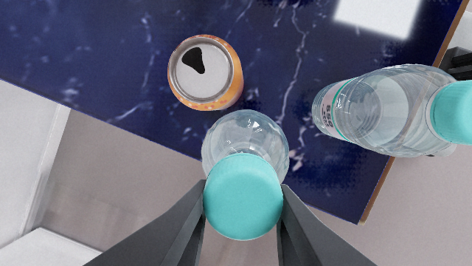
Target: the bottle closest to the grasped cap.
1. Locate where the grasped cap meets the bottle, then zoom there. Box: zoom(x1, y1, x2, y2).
zoom(140, 100, 300, 260)
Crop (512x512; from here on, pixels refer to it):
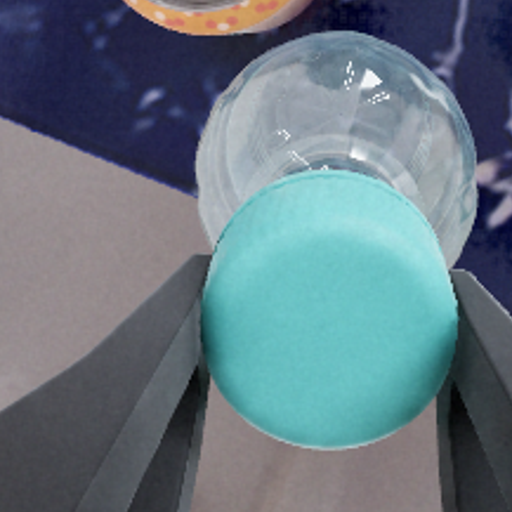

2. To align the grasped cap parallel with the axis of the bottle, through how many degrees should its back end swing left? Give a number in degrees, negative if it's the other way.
2

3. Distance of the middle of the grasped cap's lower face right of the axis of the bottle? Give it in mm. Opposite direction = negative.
0.0

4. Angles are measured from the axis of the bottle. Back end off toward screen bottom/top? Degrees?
Toward screen bottom, 7°

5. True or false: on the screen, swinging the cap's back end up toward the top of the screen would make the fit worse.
False

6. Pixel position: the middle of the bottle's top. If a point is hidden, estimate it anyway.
(331, 229)

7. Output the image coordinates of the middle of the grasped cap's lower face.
(327, 281)

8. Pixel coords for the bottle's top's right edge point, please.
(427, 230)

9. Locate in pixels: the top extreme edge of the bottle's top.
(331, 134)

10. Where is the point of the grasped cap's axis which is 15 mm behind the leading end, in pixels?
(328, 333)

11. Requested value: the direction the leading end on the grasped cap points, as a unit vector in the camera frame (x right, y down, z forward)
[0.02, -0.20, 0.98]

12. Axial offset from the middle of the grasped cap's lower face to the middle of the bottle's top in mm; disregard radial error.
Can't tell exactly from nearly end-on: about 22 to 37 mm. A side view would help.

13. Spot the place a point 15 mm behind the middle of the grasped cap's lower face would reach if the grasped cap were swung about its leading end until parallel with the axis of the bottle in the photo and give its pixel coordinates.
(324, 319)

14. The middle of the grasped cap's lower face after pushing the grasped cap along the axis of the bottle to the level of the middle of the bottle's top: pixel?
(331, 229)
